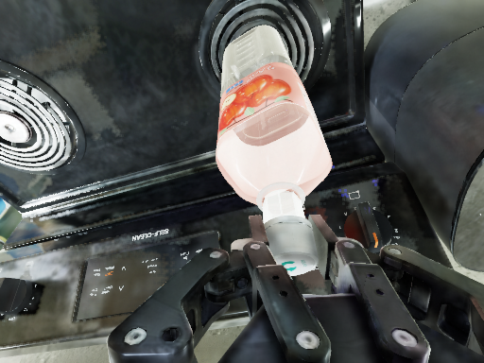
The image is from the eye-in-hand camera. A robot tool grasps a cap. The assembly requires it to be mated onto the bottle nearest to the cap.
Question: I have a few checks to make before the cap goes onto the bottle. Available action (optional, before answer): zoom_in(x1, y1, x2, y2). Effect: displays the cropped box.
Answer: zoom_in(230, 190, 330, 290)
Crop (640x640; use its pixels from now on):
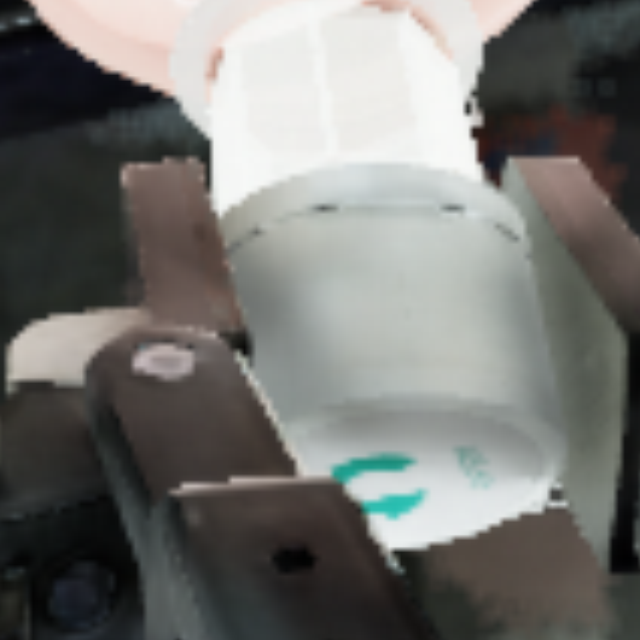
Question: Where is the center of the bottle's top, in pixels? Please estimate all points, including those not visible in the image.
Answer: (351, 235)
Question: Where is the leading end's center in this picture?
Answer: (358, 252)
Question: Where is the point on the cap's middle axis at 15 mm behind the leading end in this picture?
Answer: (381, 396)
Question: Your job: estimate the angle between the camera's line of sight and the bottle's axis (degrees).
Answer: 53.6
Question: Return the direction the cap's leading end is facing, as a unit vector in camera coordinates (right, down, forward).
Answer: [-0.03, -0.74, 0.67]
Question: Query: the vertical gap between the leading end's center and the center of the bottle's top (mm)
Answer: 3.6
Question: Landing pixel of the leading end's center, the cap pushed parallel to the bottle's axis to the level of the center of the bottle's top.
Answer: (353, 222)
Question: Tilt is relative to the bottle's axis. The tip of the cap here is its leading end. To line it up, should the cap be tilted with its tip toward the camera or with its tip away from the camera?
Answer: Tilt it 4.4° with its tip away from the camera.
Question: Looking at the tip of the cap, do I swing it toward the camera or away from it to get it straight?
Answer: Away
